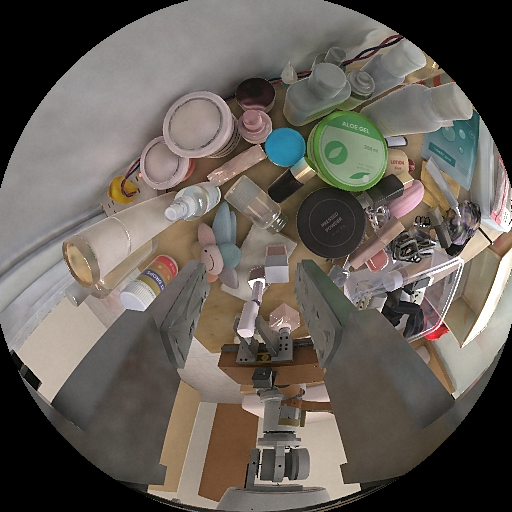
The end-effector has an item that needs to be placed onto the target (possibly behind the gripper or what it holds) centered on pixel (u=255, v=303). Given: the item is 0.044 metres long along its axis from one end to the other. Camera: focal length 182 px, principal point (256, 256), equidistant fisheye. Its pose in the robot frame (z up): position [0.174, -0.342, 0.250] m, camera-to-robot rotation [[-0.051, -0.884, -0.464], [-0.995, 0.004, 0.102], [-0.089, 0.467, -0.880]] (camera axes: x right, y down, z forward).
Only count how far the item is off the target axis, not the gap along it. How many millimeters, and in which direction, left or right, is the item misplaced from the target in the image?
5 mm, left
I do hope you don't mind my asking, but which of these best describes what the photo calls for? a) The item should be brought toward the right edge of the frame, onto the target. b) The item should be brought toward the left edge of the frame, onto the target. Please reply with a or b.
a
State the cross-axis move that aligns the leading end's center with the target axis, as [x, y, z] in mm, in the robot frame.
[2.1, -5.1, 0.0]
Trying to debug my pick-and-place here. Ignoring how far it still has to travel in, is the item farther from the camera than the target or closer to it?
Farther
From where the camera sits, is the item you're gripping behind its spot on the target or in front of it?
Behind
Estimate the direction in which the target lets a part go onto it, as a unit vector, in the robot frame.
[0.00, 0.00, -1.00]
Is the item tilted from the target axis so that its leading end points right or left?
right
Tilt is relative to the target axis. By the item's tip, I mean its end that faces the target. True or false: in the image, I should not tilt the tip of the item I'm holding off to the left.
False
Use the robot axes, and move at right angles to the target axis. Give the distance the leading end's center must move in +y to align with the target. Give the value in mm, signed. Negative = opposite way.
-5
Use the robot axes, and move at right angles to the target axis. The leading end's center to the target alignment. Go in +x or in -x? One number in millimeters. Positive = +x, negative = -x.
+2
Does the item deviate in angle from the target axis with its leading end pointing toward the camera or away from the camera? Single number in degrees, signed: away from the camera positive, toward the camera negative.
-2
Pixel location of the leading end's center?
(251, 305)
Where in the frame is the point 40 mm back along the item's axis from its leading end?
(245, 331)
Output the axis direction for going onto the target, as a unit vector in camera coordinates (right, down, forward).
[0.09, -0.47, 0.88]
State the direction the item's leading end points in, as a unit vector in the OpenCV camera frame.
[0.15, -0.49, 0.86]
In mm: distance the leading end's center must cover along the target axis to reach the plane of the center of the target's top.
3 mm
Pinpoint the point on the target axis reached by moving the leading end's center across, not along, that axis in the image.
(255, 304)
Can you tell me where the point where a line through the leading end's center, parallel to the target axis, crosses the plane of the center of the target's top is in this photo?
(251, 304)
